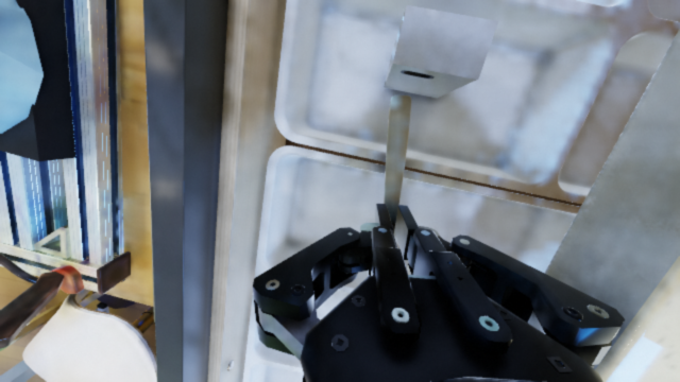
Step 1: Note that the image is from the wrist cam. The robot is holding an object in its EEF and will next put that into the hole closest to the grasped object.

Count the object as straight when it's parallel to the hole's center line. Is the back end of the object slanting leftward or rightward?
It slants rightward.

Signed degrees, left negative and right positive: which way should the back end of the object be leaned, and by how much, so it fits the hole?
-10°

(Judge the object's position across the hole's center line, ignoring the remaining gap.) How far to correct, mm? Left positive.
-6.5 mm

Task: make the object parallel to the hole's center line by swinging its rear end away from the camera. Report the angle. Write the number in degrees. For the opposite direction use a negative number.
7

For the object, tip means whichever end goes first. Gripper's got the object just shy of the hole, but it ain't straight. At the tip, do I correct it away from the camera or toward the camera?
Toward

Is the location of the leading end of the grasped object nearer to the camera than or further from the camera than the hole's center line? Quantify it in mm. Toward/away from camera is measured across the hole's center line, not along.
Can't tell exactly from this view: somewhere between 0.0 mm and 11.0 mm further. I'd look again from closer, or from another side.
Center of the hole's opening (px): (417, 74)
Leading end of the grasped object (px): (401, 95)
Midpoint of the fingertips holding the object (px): (390, 216)
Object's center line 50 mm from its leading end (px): (394, 168)
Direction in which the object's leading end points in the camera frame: [0.06, -0.99, -0.14]
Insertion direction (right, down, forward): [0.20, -0.94, -0.28]
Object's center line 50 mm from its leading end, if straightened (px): (382, 165)
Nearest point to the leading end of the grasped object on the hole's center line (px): (411, 95)
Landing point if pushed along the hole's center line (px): (406, 75)
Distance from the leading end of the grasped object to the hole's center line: 8.9 mm
